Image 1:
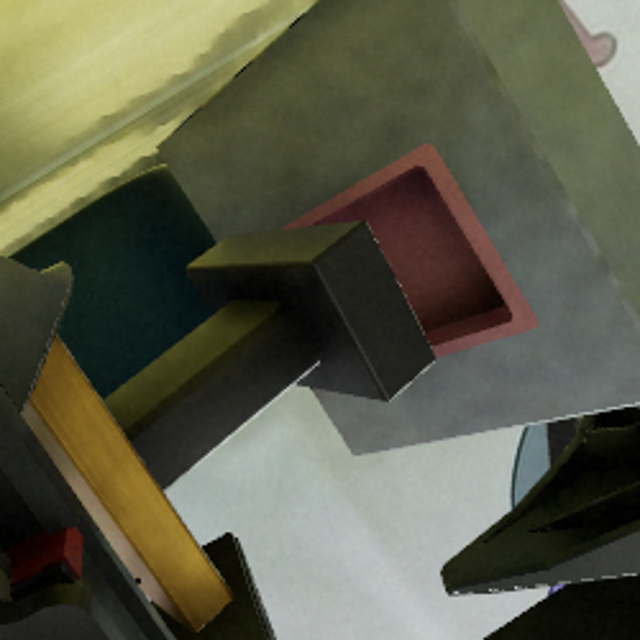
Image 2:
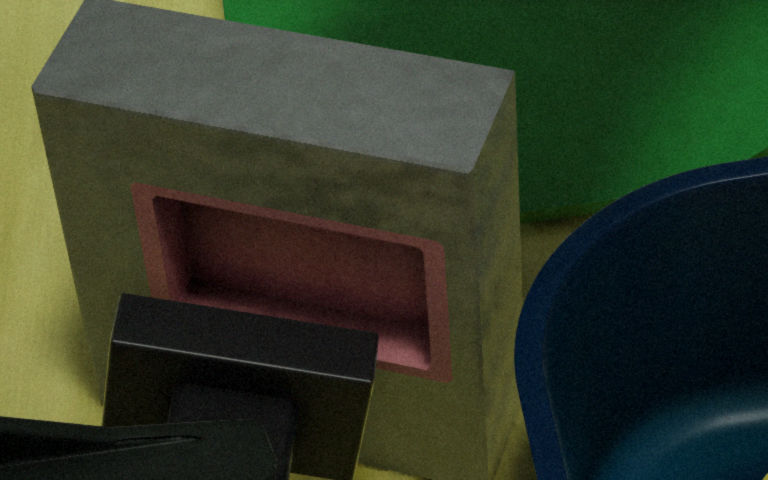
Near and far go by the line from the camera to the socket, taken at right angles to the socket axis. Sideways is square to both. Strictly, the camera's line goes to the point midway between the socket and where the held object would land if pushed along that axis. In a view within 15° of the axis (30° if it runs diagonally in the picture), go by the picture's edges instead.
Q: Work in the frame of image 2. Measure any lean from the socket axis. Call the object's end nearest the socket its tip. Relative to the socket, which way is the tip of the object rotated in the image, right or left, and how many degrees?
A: Left, 12 degrees

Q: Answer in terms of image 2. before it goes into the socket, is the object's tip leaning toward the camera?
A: no

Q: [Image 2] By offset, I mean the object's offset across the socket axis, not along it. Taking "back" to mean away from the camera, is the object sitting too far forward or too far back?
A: too far back

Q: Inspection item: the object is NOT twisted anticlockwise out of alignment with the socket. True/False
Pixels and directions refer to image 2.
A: True

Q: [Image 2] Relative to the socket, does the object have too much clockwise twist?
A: Yes.

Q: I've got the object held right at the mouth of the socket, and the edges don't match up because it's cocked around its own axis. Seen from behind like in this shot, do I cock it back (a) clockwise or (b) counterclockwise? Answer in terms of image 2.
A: b

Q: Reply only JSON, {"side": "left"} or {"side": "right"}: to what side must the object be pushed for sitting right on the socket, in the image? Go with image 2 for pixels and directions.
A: {"side": "right"}

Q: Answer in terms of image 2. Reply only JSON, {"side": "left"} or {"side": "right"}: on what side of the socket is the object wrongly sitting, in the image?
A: {"side": "left"}
